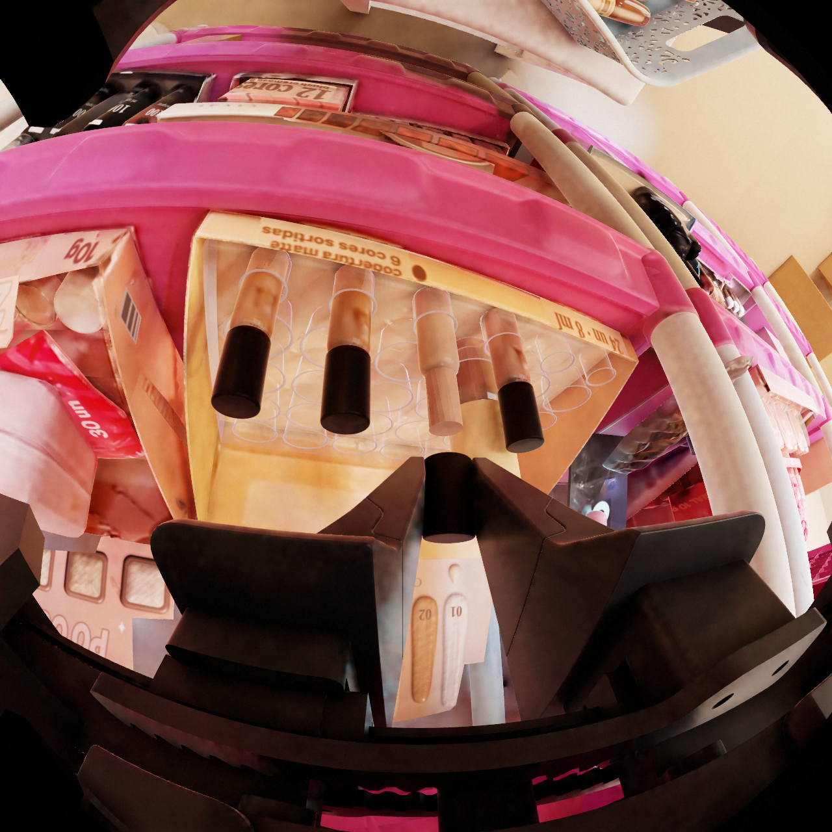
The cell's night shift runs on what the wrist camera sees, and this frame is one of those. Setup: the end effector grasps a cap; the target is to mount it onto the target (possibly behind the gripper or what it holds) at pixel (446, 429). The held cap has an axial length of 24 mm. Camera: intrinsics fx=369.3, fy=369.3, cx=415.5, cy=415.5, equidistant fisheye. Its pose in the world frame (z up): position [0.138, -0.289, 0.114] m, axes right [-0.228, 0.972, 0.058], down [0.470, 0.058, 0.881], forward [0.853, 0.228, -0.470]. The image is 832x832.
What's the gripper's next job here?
Tilt the cap's tail end 4° right and 3° away from the camera, pivoting on its leading end. Move the cap 0.5 mm right and 3.0 mm away from the camera. Then guide it straight on.
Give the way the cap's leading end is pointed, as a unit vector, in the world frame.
[0.03, 0.08, -1.00]
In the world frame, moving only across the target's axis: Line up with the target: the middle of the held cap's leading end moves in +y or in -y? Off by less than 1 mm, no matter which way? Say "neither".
+y
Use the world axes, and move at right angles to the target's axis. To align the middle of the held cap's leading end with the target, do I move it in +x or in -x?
+x
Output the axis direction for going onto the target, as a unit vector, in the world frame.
[0.00, 0.00, -1.00]
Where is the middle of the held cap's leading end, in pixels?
x=447, y=461
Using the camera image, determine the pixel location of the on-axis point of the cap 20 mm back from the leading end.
x=449, y=526
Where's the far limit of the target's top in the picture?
x=446, y=436
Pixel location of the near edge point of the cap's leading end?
x=446, y=451
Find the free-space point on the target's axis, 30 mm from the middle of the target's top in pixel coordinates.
x=455, y=521
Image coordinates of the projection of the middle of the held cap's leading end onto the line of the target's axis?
x=449, y=464
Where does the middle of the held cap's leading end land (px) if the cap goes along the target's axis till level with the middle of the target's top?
x=444, y=425
